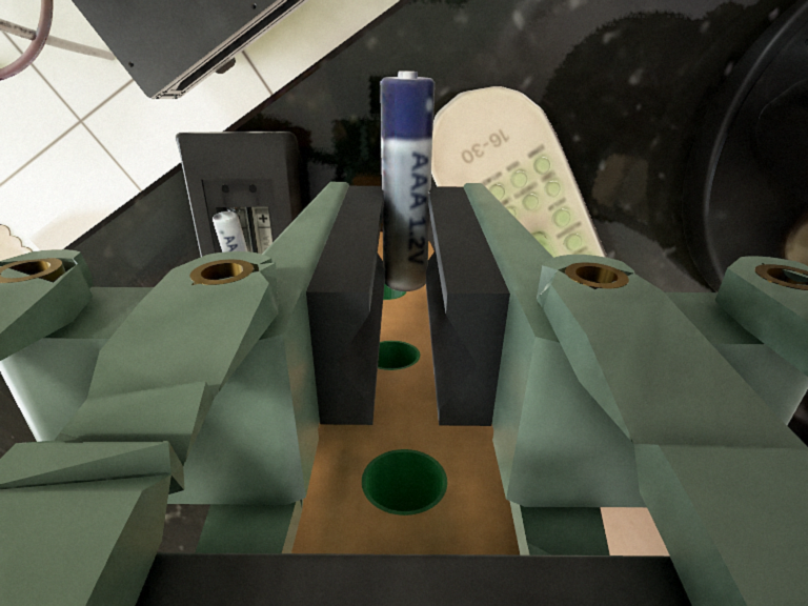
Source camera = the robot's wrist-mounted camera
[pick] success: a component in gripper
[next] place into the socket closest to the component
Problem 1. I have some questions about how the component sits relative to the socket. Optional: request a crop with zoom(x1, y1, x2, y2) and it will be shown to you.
zoom(250, 140, 560, 450)
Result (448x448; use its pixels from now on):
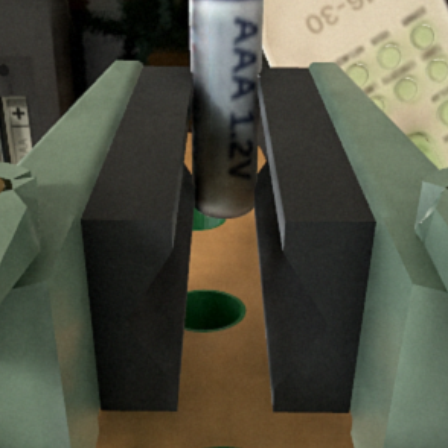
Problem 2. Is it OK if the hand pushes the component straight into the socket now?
Not yet. Swing the component's tail end 5° to the far side, pivoting on its leading end. Shift the component 3 mm left. Then slide it straight in.
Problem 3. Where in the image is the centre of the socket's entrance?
x=204, y=309
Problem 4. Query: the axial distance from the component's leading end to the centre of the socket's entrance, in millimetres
19 mm
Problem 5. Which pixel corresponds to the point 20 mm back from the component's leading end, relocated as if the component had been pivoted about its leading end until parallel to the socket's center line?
x=225, y=83
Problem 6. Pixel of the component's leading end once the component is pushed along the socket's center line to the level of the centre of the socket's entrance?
x=223, y=308
